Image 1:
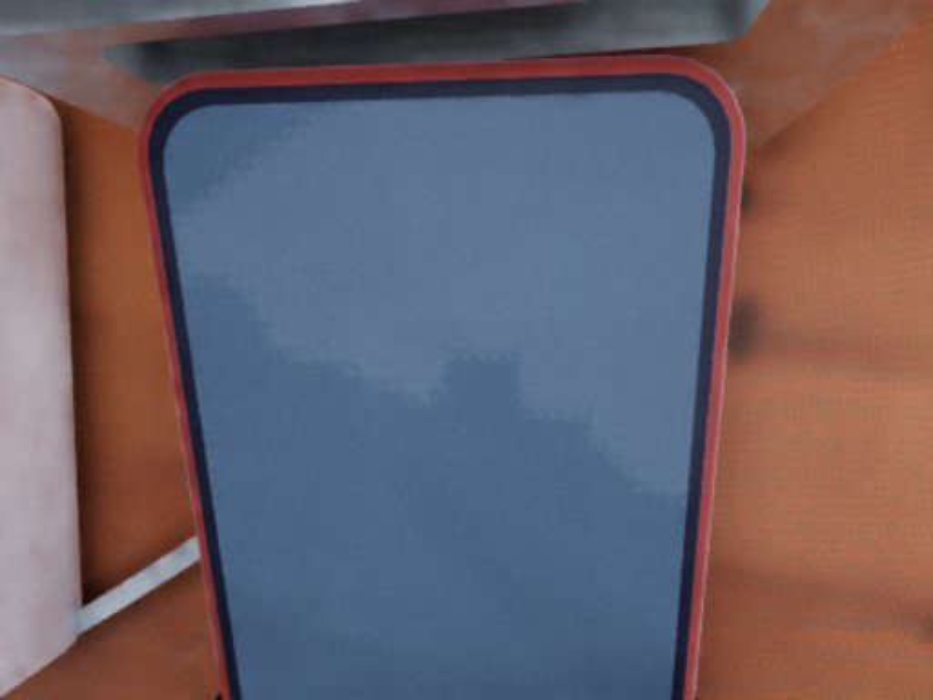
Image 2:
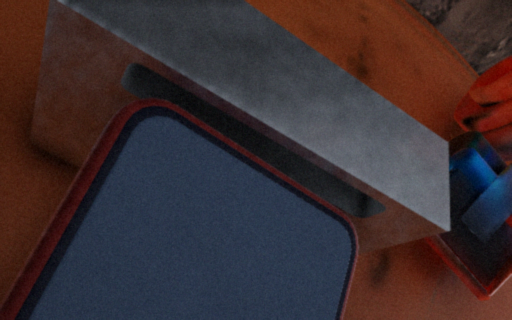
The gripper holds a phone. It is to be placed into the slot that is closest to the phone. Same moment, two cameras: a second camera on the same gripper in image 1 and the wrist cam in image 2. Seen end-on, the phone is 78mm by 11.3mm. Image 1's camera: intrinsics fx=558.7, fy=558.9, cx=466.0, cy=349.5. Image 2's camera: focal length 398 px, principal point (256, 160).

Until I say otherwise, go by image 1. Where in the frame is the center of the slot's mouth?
(410, 44)

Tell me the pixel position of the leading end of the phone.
(434, 68)

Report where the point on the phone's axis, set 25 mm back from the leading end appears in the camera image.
(440, 263)

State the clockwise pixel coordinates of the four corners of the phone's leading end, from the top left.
(160, 67), (711, 47), (682, 69), (202, 85)

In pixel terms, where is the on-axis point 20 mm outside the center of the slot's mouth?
(412, 212)

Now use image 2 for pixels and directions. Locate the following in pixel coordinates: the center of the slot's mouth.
(265, 152)

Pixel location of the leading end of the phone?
(260, 165)

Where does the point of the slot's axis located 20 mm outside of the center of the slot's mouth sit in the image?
(245, 220)

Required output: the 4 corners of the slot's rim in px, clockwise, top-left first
(130, 57), (391, 209), (361, 219), (118, 86)

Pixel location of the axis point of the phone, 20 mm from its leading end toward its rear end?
(234, 233)

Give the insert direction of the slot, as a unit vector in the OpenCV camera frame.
[0.24, -0.81, 0.54]

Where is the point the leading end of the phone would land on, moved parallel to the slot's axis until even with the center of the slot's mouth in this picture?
(260, 162)

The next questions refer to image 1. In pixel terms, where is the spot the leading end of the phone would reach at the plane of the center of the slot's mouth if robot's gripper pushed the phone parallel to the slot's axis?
(434, 60)

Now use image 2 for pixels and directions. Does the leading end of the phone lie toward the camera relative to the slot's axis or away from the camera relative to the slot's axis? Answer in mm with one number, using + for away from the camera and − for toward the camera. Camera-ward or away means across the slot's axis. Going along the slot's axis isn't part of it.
5.3

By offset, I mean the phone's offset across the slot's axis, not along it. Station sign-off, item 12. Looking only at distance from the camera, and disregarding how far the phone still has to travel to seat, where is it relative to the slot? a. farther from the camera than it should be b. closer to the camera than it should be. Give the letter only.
a

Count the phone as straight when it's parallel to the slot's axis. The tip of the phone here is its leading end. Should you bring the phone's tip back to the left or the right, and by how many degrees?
The left, 4°

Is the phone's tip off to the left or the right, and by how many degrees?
The right, 4°

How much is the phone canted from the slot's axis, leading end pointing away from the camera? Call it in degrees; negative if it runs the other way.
-9

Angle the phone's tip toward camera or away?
away

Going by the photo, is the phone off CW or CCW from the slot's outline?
It's off 7° CW.

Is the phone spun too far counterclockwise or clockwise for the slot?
Clockwise

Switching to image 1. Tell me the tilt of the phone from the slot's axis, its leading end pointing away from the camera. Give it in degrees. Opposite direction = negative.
-10

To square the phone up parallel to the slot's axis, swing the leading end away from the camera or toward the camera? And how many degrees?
10° away
